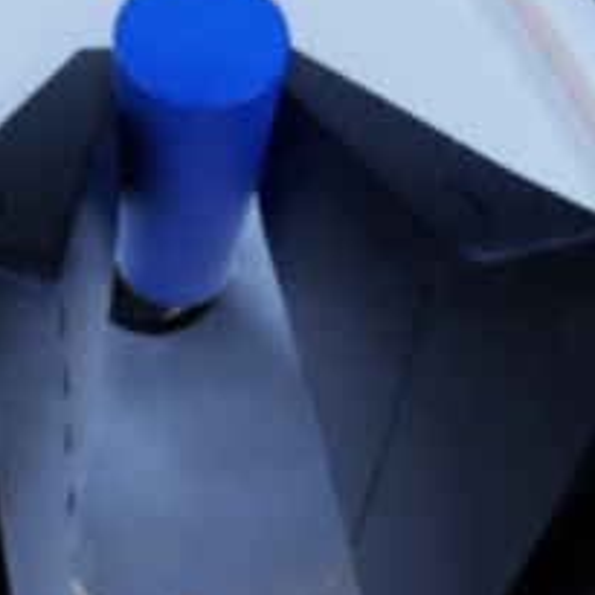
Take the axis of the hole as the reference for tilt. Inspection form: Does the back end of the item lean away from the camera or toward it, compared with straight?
The back end leans 8.2° toward the camera.
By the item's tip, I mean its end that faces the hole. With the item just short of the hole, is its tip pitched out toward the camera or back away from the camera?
Back away from the camera
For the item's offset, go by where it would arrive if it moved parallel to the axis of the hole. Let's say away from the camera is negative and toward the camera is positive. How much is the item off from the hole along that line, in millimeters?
-1.6 mm
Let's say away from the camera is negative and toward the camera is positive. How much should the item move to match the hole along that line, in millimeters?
+1.6 mm
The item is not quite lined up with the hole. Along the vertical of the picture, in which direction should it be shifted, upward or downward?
Upward
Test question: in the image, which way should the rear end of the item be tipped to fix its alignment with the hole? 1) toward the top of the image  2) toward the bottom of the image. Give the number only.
2
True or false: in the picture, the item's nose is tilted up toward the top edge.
False
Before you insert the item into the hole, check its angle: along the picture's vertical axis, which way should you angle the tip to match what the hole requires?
Up
